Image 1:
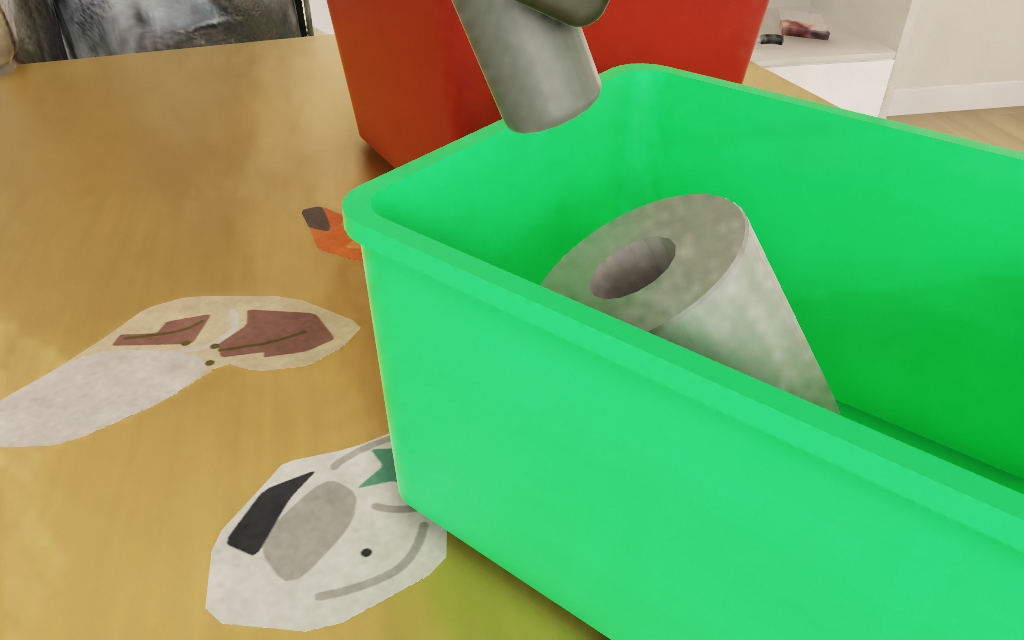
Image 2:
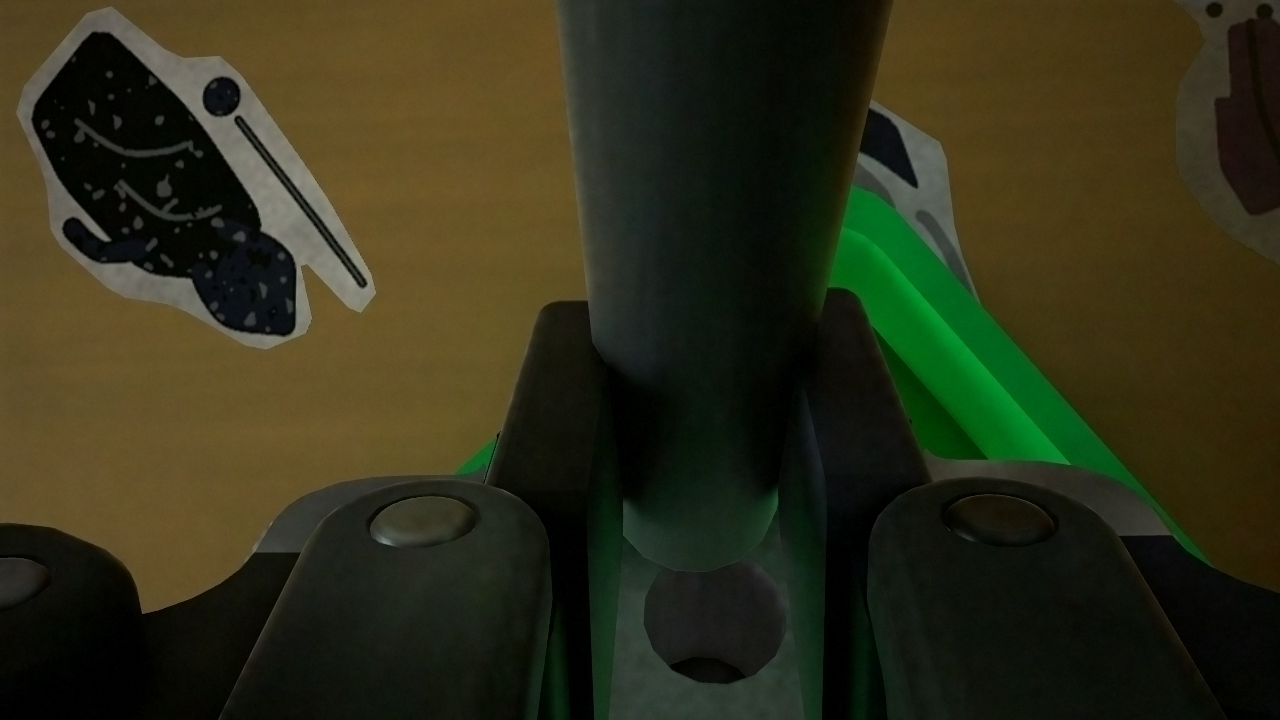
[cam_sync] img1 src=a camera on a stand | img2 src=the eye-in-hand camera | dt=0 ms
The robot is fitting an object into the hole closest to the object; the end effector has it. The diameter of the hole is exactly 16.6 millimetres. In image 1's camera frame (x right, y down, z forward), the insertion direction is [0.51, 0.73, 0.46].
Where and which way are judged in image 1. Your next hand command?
Swing the object's rear end 8 degrees left, pivoting on its leading end. Shift the object 2.0 mm left and 3.5 mm away from the camera. Then guide it straight in.
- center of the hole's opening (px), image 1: [631, 267]
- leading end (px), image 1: [556, 113]
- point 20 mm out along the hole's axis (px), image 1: [577, 175]
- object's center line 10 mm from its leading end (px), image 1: [531, 52]
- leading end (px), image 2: [693, 497]
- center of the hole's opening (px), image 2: [715, 614]
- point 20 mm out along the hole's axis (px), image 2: [724, 538]
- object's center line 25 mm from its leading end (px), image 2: [699, 388]
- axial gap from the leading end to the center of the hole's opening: 32.0 mm
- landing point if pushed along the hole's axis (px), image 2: [683, 627]
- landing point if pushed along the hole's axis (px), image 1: [646, 269]
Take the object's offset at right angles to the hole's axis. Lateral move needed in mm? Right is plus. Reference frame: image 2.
3.5 mm
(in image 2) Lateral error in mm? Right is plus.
-3.5 mm
